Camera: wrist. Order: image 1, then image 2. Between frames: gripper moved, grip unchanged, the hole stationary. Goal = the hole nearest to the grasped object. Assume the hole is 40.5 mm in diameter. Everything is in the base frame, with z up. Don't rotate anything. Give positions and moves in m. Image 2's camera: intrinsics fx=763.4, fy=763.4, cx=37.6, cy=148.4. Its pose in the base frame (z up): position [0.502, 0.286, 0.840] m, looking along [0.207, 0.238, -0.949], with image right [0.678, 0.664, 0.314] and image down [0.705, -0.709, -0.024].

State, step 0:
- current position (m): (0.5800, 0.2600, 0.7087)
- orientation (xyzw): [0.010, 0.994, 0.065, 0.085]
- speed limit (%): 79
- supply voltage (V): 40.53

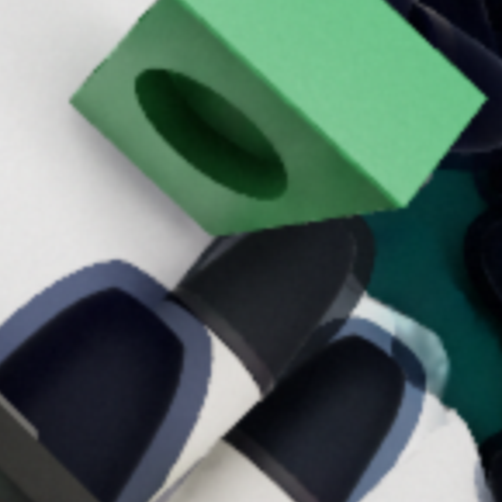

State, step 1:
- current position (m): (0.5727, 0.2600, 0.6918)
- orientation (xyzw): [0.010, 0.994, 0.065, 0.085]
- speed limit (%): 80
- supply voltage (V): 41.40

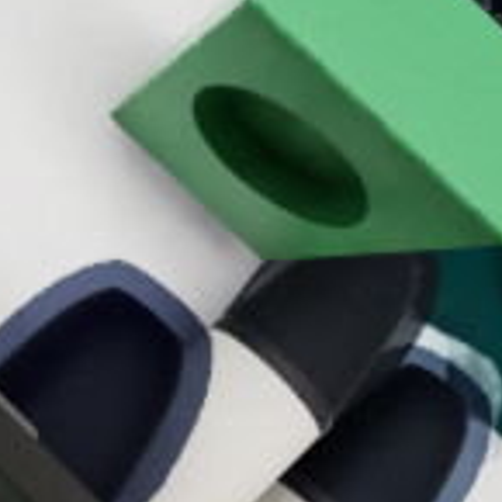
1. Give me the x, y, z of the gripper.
(0.5727, 0.2600, 0.6918)

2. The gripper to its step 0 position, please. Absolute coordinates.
(0.5800, 0.2600, 0.7087)
